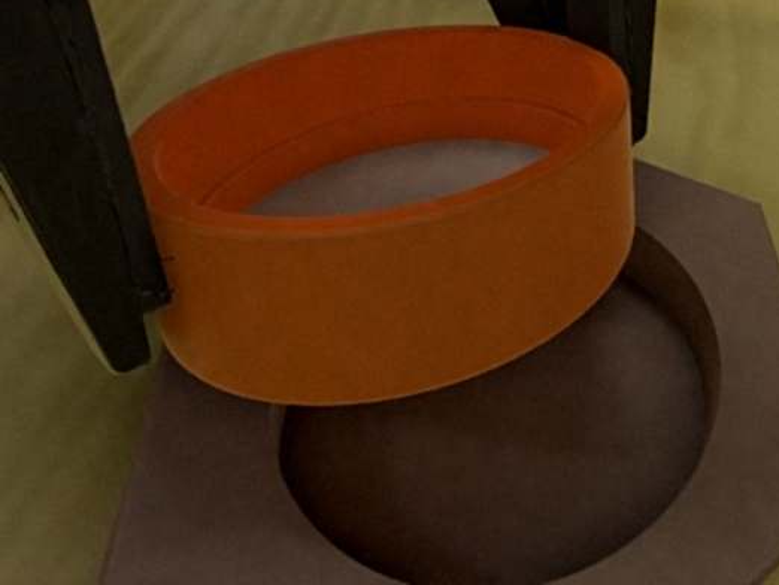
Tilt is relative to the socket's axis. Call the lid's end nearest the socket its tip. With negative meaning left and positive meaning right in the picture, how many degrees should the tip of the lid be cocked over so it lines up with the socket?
-8°
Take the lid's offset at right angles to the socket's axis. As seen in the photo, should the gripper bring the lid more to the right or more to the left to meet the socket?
It should bring it more to the right.
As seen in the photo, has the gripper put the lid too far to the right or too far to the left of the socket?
It has put it too far to the left.
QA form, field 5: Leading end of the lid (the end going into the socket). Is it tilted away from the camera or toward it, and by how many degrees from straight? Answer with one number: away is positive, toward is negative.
-19°
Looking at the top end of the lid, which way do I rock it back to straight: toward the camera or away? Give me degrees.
Toward the camera, 19°
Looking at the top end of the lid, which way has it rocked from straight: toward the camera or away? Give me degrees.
Away from the camera, 19°
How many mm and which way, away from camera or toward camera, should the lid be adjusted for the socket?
7.6 mm toward the camera.
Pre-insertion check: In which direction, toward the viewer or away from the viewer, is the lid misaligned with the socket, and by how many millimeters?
Away from the viewer, 7.6 mm
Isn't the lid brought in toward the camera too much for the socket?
No
